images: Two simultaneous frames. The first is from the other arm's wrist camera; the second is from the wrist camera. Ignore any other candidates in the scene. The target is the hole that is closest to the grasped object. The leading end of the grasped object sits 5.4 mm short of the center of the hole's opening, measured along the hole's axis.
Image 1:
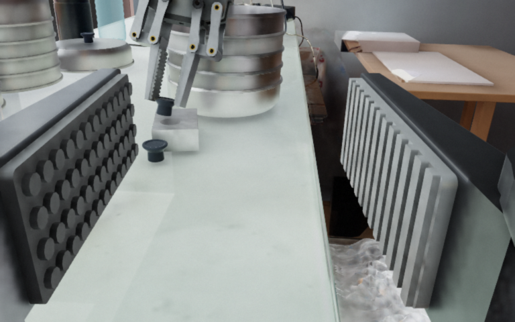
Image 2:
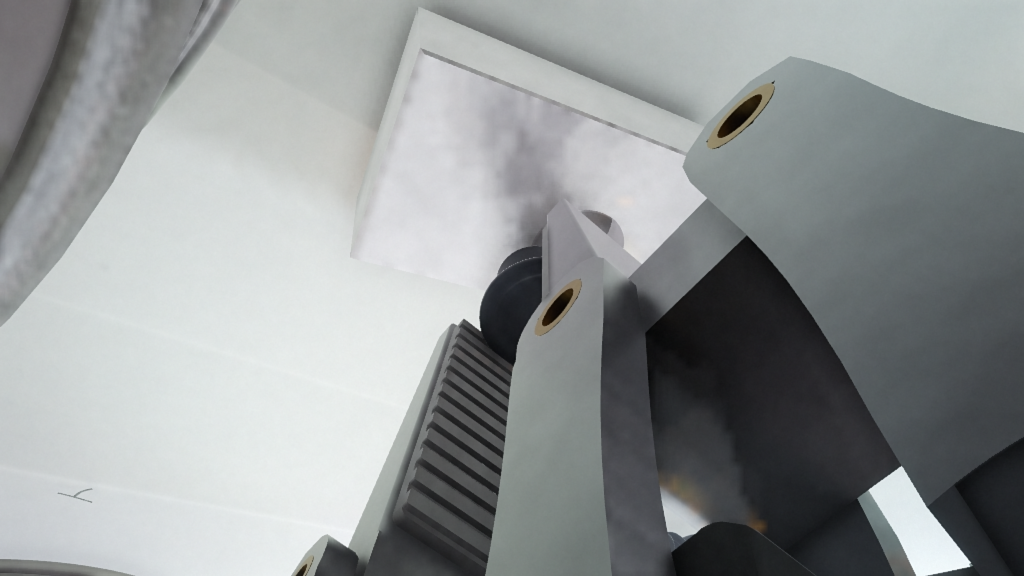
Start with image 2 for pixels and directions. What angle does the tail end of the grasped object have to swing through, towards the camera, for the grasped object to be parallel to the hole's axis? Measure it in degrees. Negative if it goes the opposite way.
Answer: -14
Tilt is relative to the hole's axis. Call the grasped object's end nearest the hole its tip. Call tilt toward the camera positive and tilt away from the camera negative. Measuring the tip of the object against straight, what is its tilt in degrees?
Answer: -14°
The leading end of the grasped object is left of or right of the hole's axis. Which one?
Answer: left
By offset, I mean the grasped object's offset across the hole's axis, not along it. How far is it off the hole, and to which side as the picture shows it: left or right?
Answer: 11.1 mm to the left
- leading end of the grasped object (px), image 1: [163, 114]
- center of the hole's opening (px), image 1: [170, 121]
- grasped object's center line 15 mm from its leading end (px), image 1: [165, 100]
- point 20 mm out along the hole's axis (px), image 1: [169, 103]
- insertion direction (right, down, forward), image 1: [-0.03, 0.91, 0.41]
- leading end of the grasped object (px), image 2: [533, 279]
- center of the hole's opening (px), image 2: [577, 250]
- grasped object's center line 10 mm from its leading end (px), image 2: [539, 301]
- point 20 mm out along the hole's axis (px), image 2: [599, 311]
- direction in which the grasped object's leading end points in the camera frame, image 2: [-0.08, -0.46, 0.88]
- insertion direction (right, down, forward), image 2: [-0.13, -0.66, 0.74]
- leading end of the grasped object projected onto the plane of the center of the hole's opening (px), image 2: [529, 263]
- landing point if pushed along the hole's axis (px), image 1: [164, 119]
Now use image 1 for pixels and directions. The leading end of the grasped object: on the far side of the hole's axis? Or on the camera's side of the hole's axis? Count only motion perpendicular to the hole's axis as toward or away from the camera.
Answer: far side
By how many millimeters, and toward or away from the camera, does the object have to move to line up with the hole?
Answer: 9.1 mm toward the camera.
